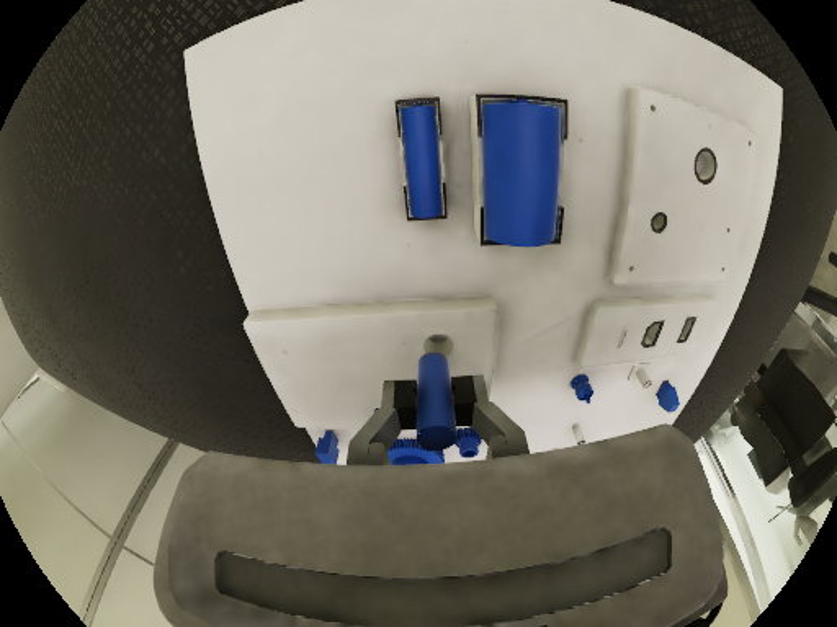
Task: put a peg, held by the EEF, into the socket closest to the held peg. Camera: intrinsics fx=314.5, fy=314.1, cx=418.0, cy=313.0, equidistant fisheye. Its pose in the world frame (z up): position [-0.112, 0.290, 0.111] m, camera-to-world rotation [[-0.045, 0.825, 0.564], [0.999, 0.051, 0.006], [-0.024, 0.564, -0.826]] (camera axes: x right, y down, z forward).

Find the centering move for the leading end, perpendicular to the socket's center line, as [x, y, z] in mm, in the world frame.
[4.1, 3.5, 0.0]
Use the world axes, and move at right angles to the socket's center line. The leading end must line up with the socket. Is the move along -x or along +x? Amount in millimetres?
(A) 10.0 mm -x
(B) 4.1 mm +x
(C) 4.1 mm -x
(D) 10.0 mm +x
B
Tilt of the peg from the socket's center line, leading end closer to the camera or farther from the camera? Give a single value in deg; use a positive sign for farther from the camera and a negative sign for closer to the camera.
6
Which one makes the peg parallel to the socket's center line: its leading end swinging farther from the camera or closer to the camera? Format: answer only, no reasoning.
Closer
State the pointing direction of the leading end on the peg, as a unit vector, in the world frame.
[0.11, -0.01, -0.99]
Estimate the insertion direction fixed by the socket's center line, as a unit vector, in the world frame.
[0.00, 0.00, -1.00]
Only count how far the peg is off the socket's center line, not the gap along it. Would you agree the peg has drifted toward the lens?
Yes
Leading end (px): [433, 364]
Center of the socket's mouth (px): [438, 346]
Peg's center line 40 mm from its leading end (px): [436, 422]
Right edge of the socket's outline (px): [453, 345]
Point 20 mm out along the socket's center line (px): [439, 371]
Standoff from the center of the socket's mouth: 19.3 mm
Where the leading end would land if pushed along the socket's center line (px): [432, 340]
